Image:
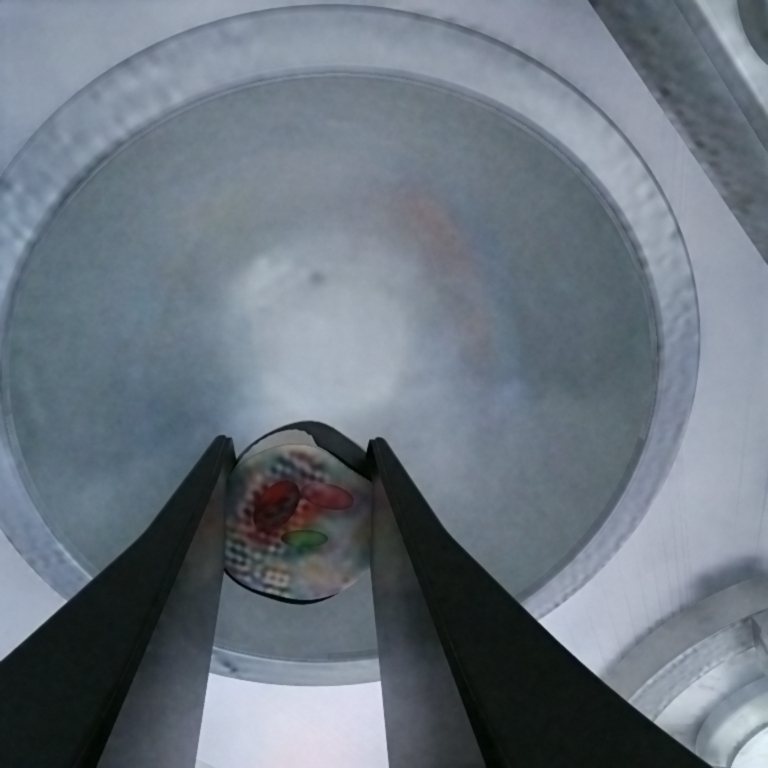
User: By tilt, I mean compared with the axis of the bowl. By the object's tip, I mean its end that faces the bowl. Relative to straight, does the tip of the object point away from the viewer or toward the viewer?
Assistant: away
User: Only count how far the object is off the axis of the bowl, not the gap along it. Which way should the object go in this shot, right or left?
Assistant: It should go right.
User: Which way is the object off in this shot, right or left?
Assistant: It's off to the left.
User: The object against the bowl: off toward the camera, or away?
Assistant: away
